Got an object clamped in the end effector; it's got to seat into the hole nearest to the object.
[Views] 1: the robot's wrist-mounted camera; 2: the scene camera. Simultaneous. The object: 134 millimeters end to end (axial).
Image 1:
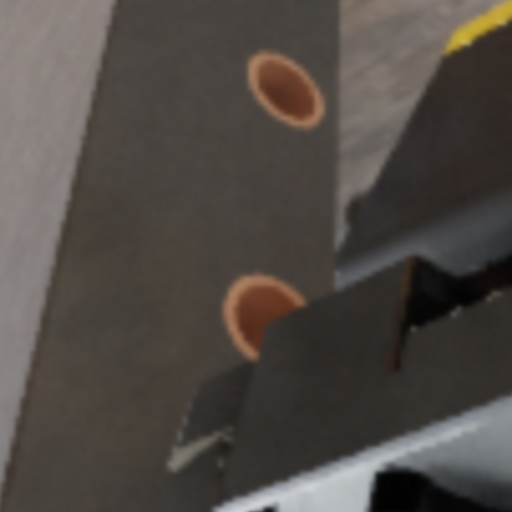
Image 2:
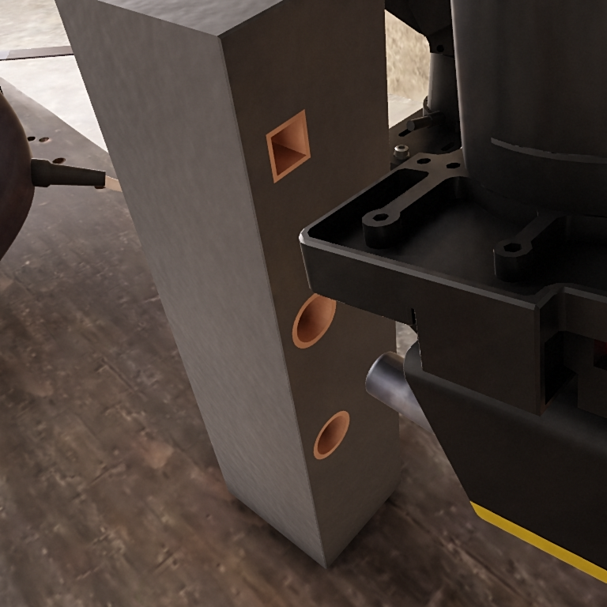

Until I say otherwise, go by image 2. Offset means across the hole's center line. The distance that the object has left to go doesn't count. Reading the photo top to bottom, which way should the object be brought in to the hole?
Toward the top
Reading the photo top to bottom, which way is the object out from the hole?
Toward the bottom
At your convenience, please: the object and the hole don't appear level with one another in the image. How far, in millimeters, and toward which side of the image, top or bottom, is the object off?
Toward the bottom, 4.2 mm
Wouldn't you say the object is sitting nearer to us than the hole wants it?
No
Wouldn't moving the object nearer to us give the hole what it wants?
Yes
